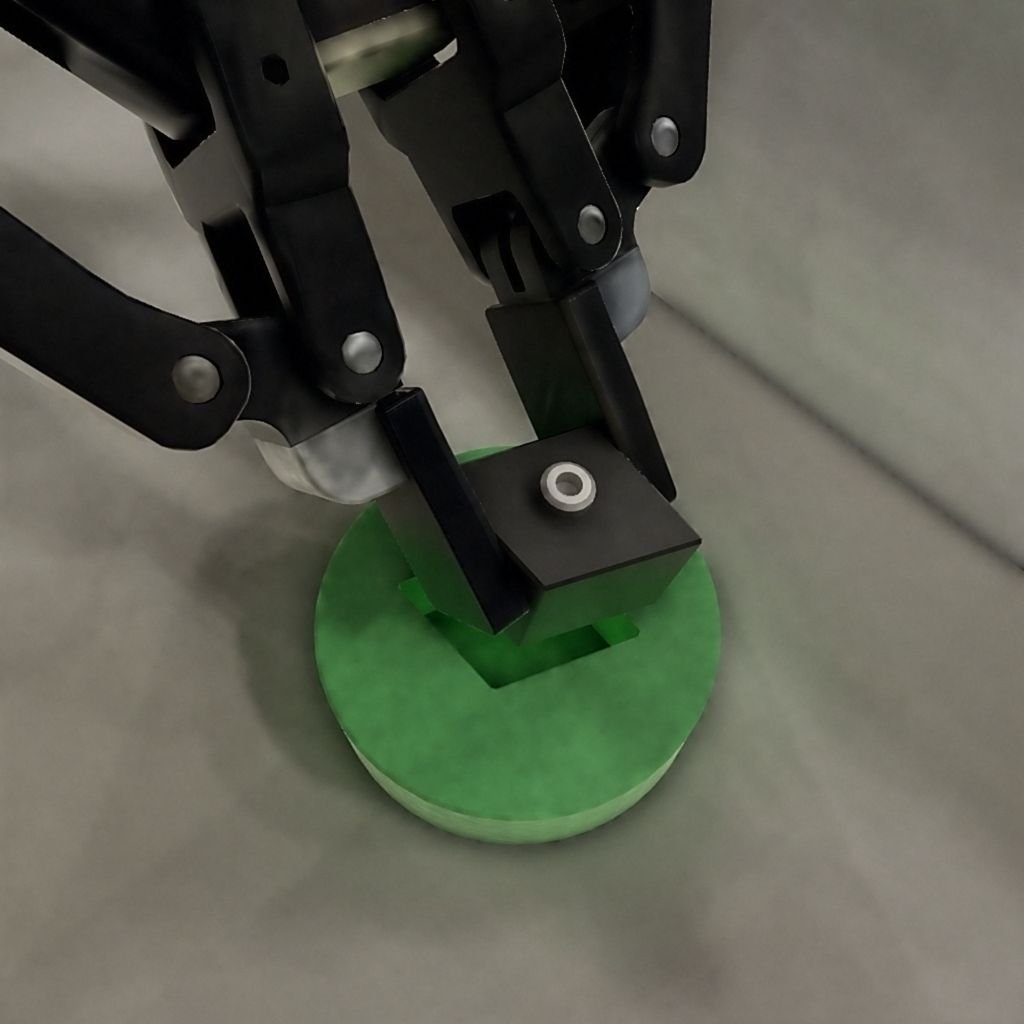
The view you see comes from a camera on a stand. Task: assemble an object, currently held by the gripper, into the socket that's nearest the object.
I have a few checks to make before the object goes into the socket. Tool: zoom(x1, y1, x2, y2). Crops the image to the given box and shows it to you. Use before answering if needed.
zoom(220, 320, 770, 870)
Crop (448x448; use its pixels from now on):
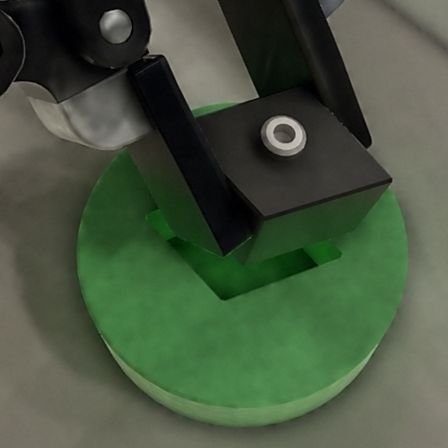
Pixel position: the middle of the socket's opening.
(242, 235)
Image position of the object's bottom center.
(261, 206)
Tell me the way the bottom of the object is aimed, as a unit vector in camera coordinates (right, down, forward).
[-0.14, 0.46, 0.88]
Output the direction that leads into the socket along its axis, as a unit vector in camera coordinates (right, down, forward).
[0.00, 0.52, 0.86]
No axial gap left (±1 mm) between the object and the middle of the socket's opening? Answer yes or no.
No
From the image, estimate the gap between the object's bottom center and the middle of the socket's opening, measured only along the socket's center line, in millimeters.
9.6 mm
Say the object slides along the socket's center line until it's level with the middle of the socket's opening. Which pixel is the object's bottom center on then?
(260, 226)
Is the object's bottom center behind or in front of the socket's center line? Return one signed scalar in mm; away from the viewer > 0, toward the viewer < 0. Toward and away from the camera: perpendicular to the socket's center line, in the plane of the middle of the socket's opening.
2.2
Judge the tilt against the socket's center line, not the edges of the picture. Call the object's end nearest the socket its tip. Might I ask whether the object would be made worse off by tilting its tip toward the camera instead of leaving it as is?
No
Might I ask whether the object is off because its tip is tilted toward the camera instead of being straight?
No
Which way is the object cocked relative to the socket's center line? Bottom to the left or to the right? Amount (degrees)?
Left, 8°
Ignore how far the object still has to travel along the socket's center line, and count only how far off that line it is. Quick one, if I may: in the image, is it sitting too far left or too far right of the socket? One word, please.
right
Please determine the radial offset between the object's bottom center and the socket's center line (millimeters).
4.4 mm
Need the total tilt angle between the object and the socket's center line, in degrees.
9°
